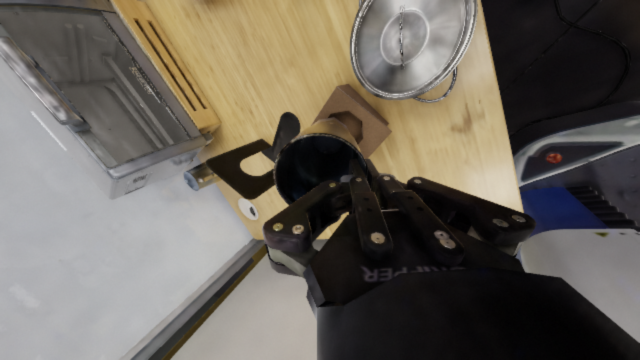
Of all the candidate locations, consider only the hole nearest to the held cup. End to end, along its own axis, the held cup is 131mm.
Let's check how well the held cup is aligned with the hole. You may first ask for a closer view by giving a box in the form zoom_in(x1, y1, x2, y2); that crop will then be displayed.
zoom_in(240, 100, 360, 220)
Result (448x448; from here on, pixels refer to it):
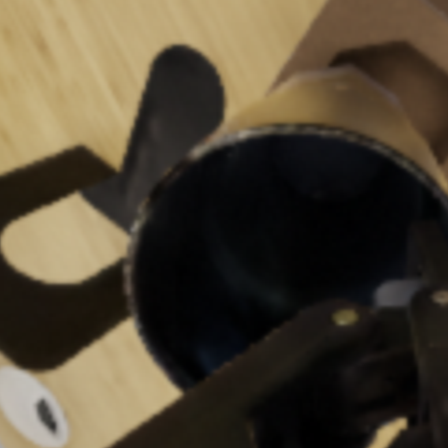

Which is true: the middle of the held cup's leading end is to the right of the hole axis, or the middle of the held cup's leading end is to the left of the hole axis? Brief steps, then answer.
Leading end at (334, 136), hole at (381, 124)
Gap along the axis ≈ 4.1 mm
Pushed straight in, it lands at (334, 133)
Its miss has a component of 45.9 px left
Scale that way ≈ 2.62 px/mm
Offset = 45.9 / 2.62 = 17.5 mm
Final answer: left

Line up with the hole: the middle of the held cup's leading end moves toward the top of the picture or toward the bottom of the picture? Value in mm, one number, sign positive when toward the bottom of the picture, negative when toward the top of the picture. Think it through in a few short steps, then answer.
Leading end at (334, 136), hole at (381, 124)
Gap along the axis ≈ 4.1 mm
Pushed straight in, it lands at (334, 133)
Its miss has a component of 11.1 px toward the bottom of the picture
Scale that way ≈ 2.6 px/mm
Offset = 11.1 / 2.6 = 4.3 mm
Final answer: -4.3
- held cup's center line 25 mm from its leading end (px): (330, 156)
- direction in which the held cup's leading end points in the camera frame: [0.10, -0.48, 0.87]
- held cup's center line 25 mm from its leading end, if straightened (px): (330, 156)
